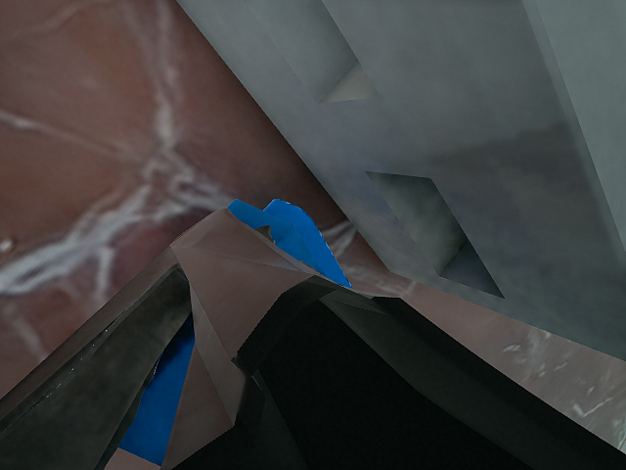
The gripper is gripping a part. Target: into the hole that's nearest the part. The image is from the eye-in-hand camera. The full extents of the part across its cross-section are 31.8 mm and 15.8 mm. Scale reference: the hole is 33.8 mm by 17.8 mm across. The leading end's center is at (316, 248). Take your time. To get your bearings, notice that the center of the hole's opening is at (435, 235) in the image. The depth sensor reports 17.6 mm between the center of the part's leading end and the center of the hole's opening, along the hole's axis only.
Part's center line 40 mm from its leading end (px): (163, 424)
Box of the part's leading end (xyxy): [274, 198, 353, 291]
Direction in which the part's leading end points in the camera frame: [0.63, -0.71, 0.31]
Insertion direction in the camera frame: [0.64, -0.73, 0.23]
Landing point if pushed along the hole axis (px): (372, 182)
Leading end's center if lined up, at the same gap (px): (382, 303)
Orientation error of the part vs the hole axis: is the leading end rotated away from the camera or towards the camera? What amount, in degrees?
Away, 4.3°
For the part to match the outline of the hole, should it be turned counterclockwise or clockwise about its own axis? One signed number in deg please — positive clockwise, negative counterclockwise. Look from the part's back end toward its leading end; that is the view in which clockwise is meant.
-15.1
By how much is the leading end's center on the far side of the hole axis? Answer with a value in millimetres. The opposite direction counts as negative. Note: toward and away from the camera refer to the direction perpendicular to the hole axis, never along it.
-1
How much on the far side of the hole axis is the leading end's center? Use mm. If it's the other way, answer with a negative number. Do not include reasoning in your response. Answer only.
-1
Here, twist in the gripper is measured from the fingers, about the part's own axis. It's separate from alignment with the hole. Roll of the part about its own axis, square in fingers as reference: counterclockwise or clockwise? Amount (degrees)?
Clockwise, 14.4°
